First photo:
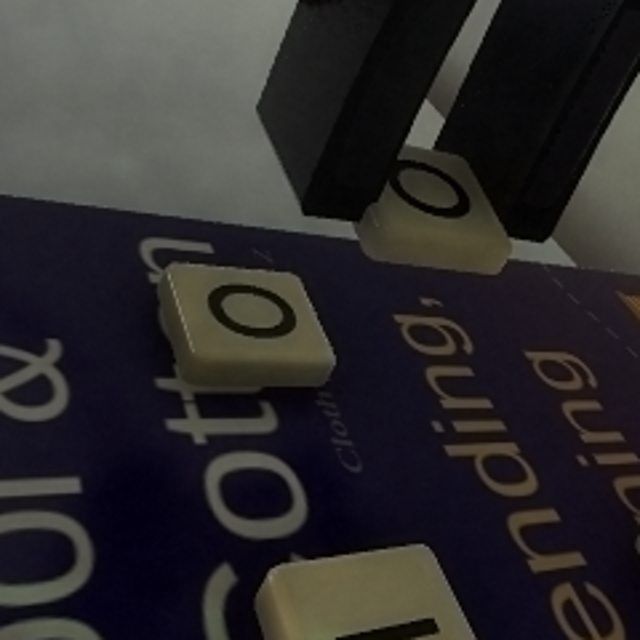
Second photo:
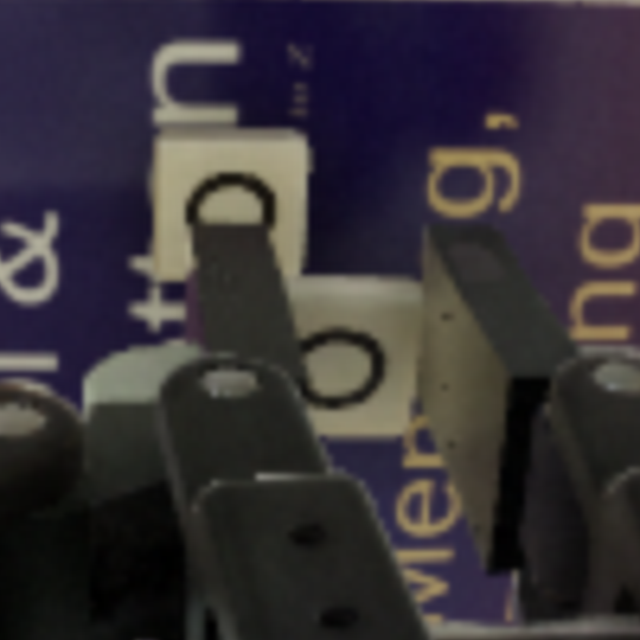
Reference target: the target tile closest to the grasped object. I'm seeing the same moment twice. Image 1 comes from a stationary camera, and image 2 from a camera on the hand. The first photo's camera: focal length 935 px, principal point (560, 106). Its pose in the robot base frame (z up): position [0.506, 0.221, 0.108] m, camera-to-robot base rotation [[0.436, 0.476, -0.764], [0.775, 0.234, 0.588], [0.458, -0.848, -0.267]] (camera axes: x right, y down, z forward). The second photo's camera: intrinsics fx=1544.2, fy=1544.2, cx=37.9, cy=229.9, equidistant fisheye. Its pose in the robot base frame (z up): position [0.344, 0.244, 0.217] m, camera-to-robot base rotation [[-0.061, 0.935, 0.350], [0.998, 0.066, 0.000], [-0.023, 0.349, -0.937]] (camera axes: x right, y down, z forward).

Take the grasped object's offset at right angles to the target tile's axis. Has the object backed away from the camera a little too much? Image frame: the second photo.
Yes

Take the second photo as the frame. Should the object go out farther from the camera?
No
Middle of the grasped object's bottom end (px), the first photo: (413, 215)
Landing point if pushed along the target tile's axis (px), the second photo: (304, 275)
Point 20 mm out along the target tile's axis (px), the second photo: (248, 271)

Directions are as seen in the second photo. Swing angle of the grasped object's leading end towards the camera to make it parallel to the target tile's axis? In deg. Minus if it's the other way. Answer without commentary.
-6

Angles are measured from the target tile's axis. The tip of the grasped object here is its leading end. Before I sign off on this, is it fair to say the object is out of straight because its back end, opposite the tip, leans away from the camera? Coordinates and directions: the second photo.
Yes
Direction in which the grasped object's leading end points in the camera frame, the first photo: [-0.51, 0.79, 0.35]
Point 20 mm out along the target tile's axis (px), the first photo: (312, 183)

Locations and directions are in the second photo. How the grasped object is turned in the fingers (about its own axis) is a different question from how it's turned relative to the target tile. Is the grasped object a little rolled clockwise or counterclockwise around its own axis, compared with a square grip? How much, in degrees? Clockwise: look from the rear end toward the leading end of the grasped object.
Clockwise, 1 deg
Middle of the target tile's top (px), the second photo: (231, 212)
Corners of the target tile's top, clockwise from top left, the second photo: (156, 138), (311, 138), (303, 283), (153, 283)
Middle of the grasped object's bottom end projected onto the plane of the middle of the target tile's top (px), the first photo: (340, 357)

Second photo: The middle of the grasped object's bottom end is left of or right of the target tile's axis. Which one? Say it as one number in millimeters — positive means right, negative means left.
6.4

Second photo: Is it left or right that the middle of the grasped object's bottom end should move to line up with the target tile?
Left
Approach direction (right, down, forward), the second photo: [0.02, -0.35, 0.94]

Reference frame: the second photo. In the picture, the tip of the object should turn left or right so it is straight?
left

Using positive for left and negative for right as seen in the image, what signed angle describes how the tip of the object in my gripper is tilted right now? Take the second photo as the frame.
-3°
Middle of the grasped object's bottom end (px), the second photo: (331, 349)
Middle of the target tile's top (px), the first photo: (252, 309)

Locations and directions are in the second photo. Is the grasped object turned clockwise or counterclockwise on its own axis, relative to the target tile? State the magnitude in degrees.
Clockwise, 1 deg

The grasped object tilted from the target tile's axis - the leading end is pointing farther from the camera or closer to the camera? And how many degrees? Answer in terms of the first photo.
Farther, 6 deg

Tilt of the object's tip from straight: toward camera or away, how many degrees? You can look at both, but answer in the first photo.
Away, 6°
